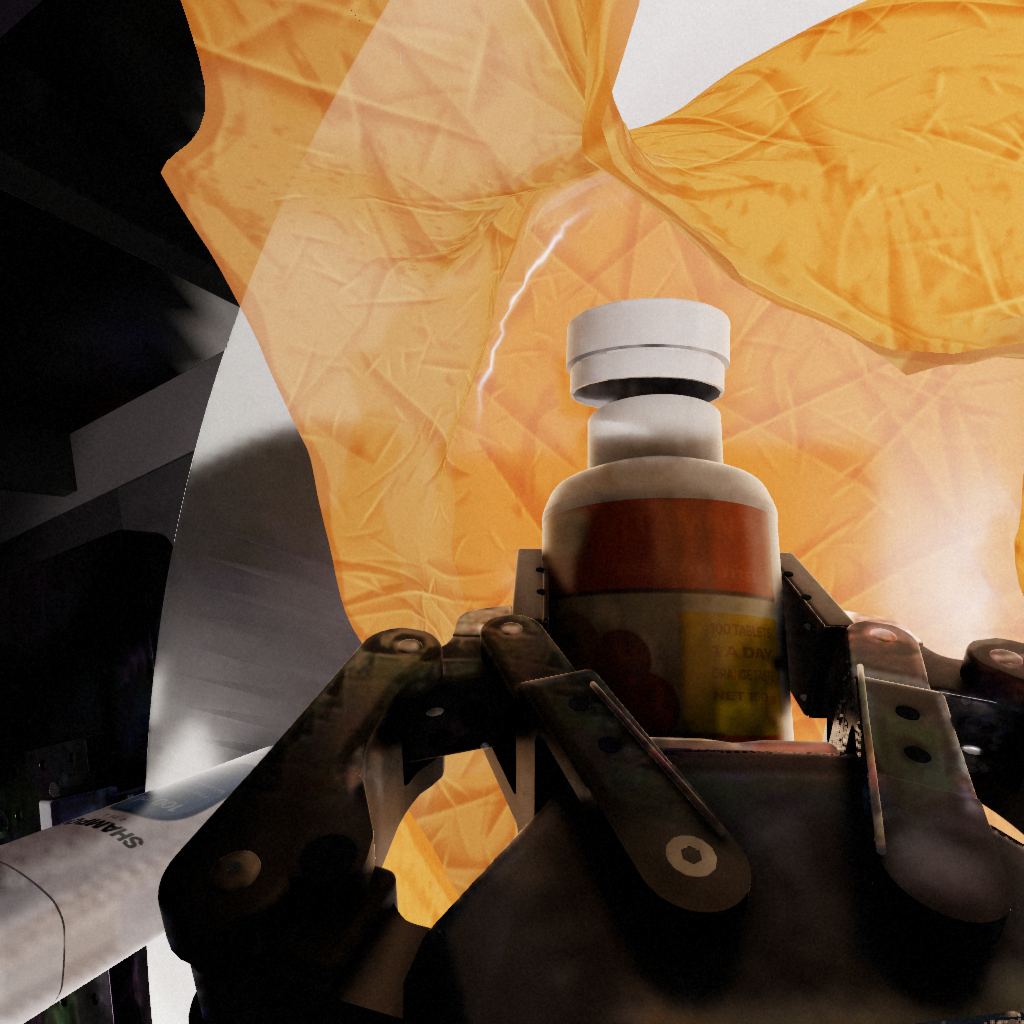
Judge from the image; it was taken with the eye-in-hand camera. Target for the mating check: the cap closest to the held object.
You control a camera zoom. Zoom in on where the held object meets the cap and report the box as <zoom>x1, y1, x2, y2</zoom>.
<zoom>310, 270, 870, 830</zoom>
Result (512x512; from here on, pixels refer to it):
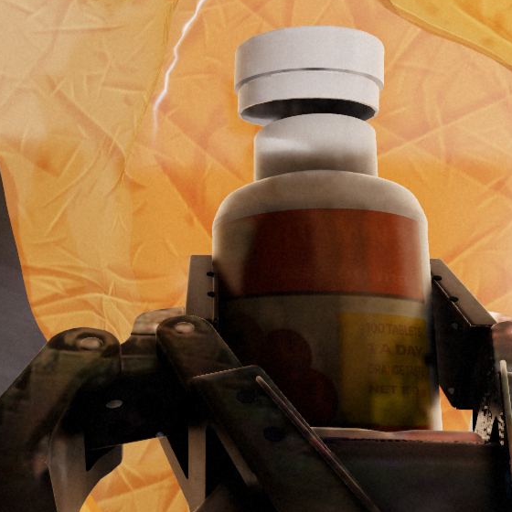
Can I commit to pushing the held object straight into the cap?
No. Swing the held object's back end 2 degrees left and 12 degrees away from the camera, pivoting on its leading end. Shift the held object 2.0 mm left and 4.4 mm towards the camera. Then slide it straight in.
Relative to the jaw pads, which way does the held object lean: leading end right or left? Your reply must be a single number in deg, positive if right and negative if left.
1
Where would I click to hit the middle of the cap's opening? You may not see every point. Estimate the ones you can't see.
[306, 114]
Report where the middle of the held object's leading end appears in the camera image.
[313, 139]
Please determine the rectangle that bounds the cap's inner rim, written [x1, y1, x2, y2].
[241, 98, 375, 128]
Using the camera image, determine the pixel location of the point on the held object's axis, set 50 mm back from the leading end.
[318, 321]
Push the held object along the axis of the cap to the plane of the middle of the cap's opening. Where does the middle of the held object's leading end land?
[313, 118]
